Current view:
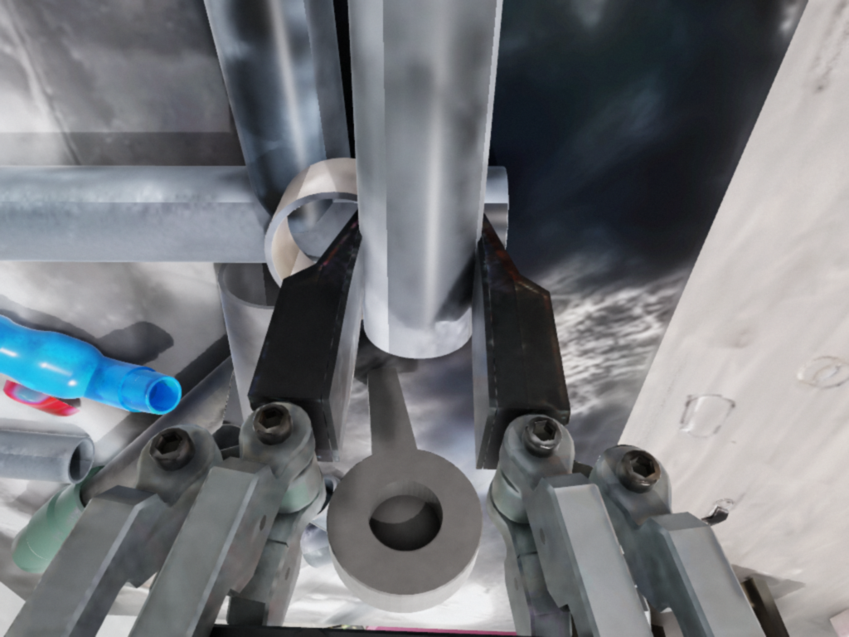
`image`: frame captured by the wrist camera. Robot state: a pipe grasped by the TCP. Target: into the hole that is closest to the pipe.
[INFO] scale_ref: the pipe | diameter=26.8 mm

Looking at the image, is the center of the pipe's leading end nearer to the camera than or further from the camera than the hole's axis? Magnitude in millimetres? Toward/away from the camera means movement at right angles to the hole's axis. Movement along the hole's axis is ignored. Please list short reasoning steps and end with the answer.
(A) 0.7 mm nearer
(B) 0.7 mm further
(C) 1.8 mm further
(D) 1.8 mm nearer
Leading end at (418, 325), hole at (405, 513)
Gap along the axis ≈ 98.1 mm
Pushed straight in, it lands at (406, 518)
Its miss has a component of 4.6 px nearer to the camera
Scale that way ≈ 2.55 px/mm
Offset = 4.6 / 2.55 = 1.8 mm
So: D

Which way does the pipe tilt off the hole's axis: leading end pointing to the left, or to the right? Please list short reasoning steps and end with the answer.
Leading end at (418, 325)
50 mm back along its center line: (423, 114)
If it were straight, that would be at (431, 127)
The difference has a component of 9.2 px to the left
At about 5.28 px/mm, that's 9.2 / 5.28 = 1.7 mm
Its tail end leans asin(1.7 / 50) = 2° that way, so its leading end points to the right
So: Right

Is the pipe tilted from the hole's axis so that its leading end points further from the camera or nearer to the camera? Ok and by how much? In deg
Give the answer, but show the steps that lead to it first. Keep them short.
If it were straight, the pipe would be seen about 47° from end-on
It's seen about 55° from end-on
Its tail end leans 55 - 47 = 8° further from the camera, so its leading end points nearer to the camera
So: Nearer, 8°
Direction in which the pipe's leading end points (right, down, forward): [-0.02, 0.83, 0.56]
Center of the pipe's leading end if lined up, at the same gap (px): (417, 320)
